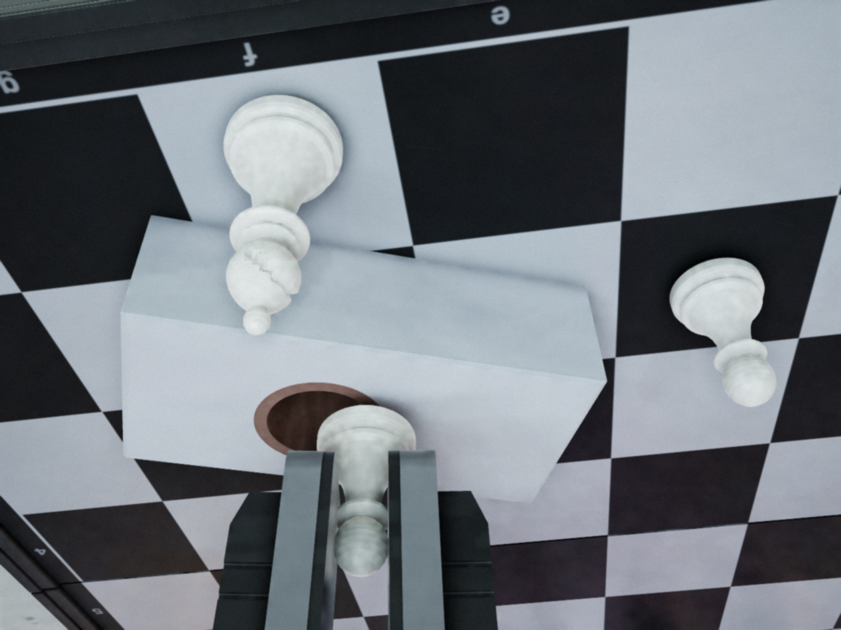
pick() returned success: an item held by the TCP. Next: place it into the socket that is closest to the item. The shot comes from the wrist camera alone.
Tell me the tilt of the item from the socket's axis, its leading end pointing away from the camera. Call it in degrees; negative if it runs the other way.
7
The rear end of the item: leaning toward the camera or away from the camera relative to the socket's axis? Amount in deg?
Toward, 7°
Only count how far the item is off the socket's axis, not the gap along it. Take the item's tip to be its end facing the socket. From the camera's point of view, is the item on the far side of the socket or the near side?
The near side
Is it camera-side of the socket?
Yes.
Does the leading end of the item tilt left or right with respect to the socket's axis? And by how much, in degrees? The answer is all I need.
Right, 1°
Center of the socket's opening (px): (320, 424)
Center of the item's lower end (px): (366, 436)
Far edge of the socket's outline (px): (320, 455)
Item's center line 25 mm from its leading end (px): (360, 566)
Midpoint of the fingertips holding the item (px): (361, 523)
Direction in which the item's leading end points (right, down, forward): [-0.01, -0.63, 0.77]
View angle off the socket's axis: 53°
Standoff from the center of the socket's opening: 3.6 mm
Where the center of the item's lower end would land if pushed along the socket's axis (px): (367, 419)
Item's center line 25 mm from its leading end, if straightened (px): (362, 577)
